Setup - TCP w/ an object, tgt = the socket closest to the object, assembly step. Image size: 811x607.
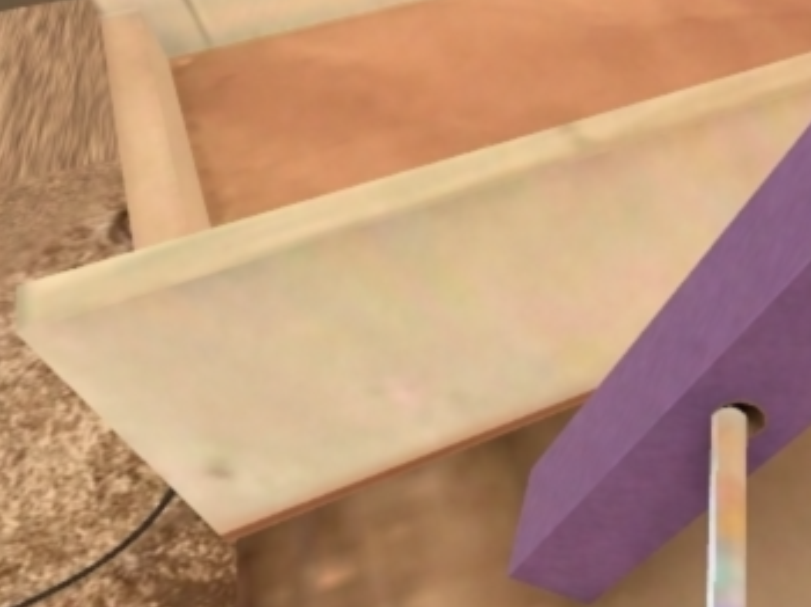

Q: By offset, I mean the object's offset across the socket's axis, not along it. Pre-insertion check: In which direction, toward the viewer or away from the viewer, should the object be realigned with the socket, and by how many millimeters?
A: Away from the viewer, 3 mm

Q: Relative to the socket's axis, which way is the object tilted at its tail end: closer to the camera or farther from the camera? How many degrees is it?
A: Farther, 7°

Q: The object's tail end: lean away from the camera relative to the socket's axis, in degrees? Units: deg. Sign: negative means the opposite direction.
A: +7

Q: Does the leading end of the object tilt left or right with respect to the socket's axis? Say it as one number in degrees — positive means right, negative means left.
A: -1

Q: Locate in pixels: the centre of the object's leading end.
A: [729, 412]

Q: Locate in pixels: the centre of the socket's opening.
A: [739, 420]

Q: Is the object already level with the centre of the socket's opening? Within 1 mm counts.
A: Yes

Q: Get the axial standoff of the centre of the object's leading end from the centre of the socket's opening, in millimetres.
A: 1 mm

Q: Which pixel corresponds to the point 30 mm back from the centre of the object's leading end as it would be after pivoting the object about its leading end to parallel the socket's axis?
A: [724, 549]

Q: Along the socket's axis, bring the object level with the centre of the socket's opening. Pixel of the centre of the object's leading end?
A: [729, 409]
